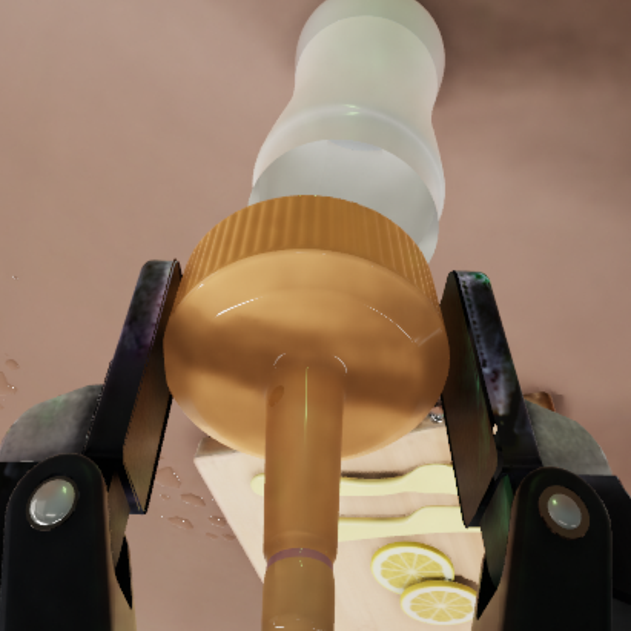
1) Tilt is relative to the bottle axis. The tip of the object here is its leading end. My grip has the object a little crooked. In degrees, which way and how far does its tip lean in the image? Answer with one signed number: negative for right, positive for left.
7°
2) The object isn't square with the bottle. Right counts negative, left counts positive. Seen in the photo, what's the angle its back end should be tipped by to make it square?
7°
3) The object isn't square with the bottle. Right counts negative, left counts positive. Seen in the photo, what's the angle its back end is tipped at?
-7°
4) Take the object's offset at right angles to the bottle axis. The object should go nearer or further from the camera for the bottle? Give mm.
Nearer, 4.6 mm.
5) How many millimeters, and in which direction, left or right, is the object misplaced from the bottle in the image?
4.1 mm, left
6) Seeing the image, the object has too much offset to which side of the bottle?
The left
